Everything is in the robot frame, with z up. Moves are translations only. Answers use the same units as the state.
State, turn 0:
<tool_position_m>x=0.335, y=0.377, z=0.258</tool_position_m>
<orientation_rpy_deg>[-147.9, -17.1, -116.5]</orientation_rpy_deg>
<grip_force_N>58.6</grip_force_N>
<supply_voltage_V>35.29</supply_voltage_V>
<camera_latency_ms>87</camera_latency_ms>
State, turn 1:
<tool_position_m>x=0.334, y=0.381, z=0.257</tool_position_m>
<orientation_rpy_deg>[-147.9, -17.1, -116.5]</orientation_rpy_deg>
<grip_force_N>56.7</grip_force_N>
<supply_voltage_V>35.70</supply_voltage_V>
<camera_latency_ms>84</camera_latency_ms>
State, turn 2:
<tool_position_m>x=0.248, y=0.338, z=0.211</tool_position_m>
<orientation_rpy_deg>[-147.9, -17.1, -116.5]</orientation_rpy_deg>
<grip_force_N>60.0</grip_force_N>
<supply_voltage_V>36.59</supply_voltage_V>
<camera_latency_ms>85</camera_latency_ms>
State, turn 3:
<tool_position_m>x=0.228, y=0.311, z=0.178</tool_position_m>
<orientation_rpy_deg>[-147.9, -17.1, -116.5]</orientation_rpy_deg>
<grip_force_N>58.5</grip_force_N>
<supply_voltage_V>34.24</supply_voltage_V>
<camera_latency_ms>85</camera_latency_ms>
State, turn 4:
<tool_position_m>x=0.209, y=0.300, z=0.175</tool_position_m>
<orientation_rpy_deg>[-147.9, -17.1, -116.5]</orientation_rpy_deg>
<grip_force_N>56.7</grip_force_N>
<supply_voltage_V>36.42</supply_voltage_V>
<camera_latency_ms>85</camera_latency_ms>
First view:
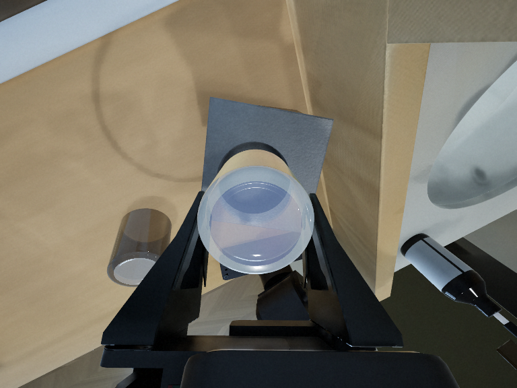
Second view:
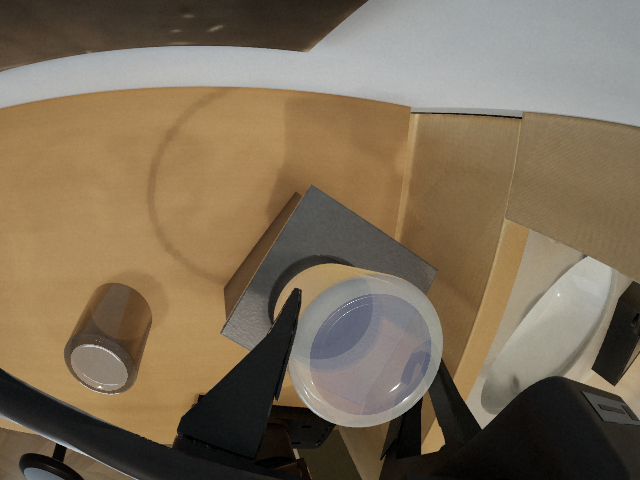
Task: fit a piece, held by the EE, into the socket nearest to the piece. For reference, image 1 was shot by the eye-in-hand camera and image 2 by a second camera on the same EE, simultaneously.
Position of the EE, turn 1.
x=0.334, y=0.381, z=0.257

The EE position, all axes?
x=0.209, y=0.300, z=0.175
